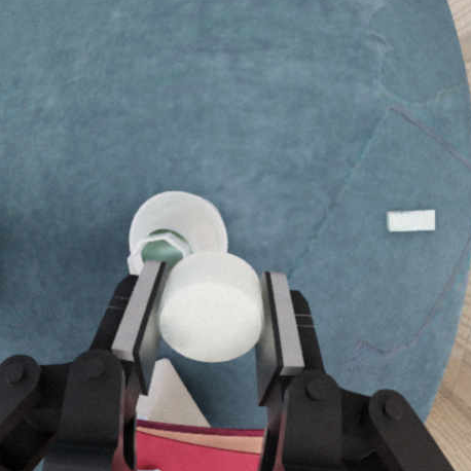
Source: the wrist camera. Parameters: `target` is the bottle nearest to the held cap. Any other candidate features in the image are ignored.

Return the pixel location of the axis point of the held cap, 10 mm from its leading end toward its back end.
[211, 313]

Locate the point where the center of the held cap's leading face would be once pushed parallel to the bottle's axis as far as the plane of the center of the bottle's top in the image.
[213, 277]

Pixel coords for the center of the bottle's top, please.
[157, 267]

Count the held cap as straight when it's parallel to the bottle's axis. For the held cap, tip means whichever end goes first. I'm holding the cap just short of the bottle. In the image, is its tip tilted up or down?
Up

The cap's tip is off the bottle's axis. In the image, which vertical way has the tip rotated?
Up

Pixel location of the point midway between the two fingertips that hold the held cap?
[212, 300]

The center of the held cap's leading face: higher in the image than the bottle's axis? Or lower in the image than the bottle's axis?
Lower

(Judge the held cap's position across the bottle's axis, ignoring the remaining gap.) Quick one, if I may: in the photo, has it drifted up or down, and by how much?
Down, 4.0 mm

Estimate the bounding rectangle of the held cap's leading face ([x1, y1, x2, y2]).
[164, 250, 260, 329]

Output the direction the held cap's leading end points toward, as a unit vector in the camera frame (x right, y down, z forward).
[0.04, -0.48, 0.88]

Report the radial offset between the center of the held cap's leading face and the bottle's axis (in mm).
22.6
